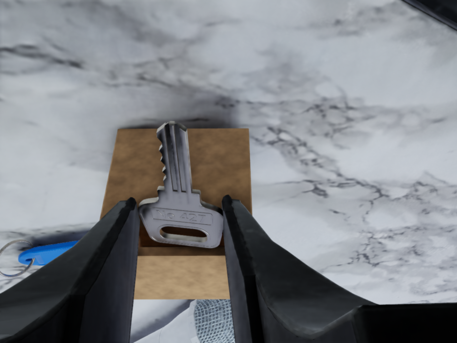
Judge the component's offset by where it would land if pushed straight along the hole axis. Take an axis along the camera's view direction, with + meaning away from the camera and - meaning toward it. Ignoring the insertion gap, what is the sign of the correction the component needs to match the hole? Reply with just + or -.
+
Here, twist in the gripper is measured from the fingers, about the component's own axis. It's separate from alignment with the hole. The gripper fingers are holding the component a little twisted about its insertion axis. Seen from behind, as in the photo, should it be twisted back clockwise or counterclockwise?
Counterclockwise
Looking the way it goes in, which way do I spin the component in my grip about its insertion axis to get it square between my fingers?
Counterclockwise
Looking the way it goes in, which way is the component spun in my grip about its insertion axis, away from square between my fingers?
Clockwise
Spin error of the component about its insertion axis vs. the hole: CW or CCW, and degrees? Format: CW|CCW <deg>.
CW 8
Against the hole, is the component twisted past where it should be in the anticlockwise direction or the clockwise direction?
clockwise
